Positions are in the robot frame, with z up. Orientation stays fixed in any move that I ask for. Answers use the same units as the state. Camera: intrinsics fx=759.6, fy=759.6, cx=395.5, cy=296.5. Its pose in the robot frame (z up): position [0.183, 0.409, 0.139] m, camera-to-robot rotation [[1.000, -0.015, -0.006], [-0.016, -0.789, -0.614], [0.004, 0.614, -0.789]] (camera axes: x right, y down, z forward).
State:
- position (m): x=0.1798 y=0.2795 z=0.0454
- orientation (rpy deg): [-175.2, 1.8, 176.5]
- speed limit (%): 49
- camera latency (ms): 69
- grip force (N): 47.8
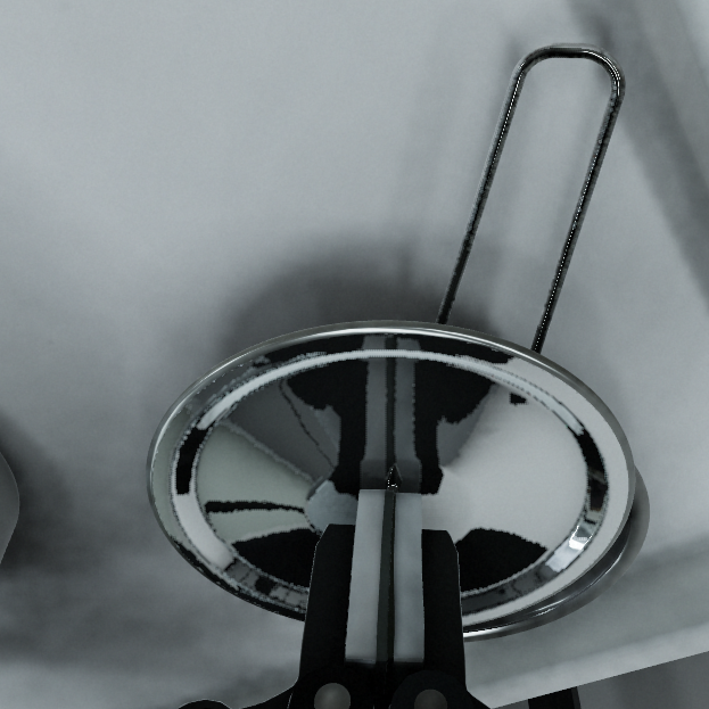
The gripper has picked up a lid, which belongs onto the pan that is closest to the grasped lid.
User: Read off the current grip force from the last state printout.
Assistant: 47.8 N
